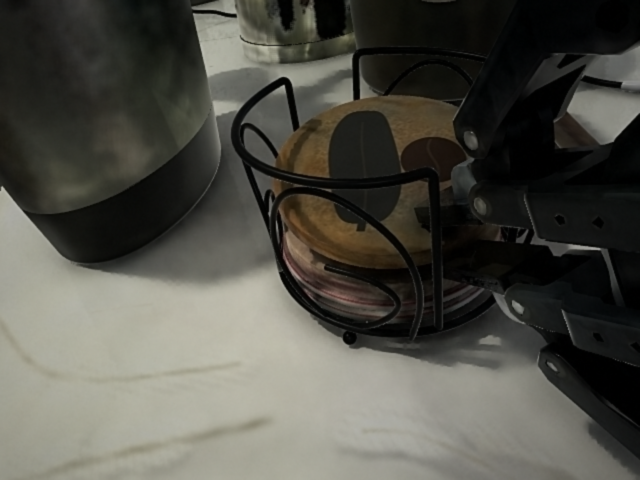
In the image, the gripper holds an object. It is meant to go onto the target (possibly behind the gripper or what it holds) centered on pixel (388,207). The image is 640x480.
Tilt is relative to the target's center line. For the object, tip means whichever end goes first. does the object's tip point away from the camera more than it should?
yes
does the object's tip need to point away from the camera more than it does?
no
